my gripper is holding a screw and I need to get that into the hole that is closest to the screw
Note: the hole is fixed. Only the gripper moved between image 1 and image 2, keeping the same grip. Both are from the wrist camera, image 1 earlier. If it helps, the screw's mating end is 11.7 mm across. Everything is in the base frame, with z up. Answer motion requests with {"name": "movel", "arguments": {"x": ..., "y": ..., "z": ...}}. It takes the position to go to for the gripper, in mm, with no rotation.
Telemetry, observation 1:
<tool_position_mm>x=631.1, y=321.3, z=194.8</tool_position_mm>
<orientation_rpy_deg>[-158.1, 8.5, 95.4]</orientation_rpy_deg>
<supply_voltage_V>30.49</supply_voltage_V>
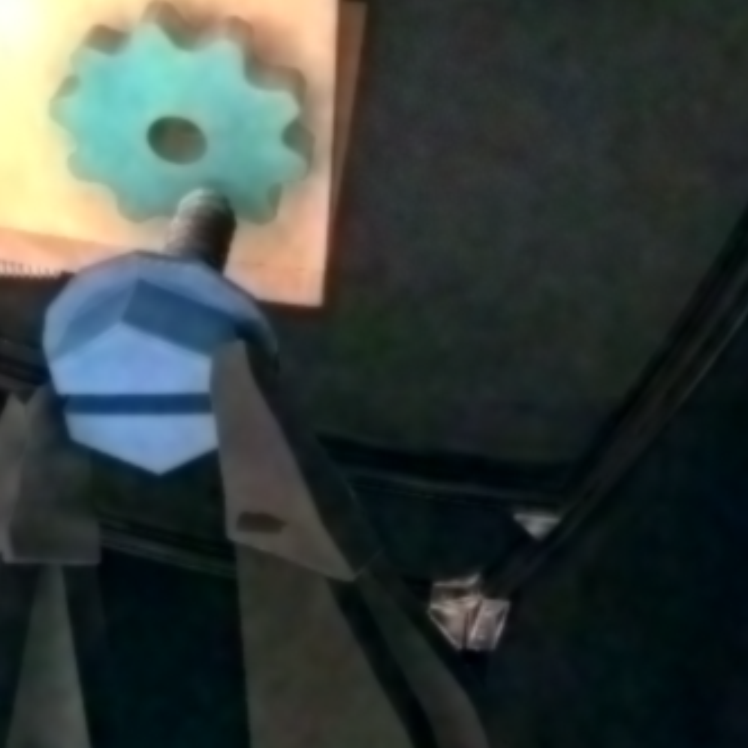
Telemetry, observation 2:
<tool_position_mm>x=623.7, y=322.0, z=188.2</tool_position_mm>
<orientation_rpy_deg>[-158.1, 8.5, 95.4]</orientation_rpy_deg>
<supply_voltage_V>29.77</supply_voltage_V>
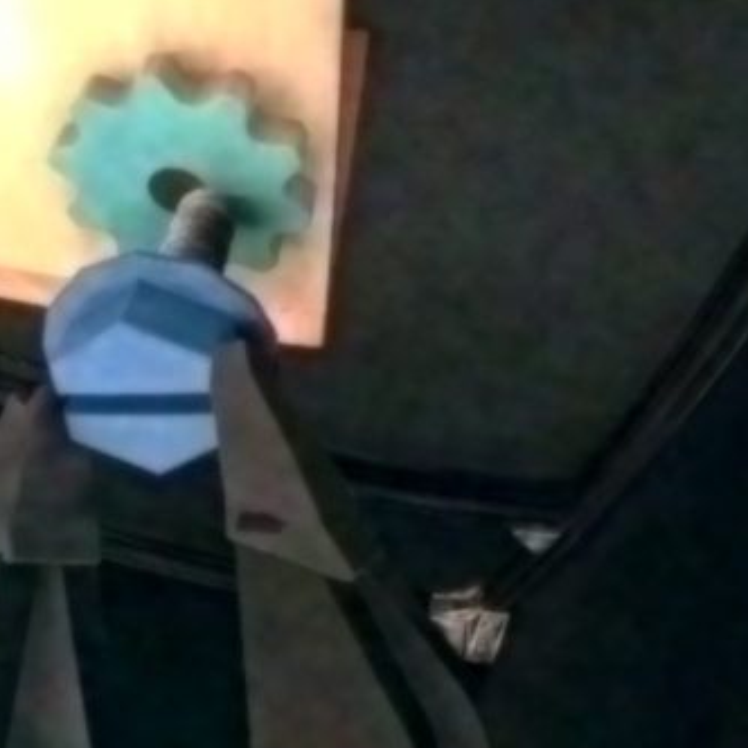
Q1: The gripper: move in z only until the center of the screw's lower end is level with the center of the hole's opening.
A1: {"name": "movel", "arguments": {"x": 623.7, "y": 322.0, "z": 185.7}}

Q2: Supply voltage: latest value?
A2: 29.77 V

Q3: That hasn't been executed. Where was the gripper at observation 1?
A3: x=631.1, y=321.3, z=194.8

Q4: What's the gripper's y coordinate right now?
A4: 322.0 mm

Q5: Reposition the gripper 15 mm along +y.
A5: {"name": "movel", "arguments": {"x": 623.7, "y": 337.0, "z": 188.2}}
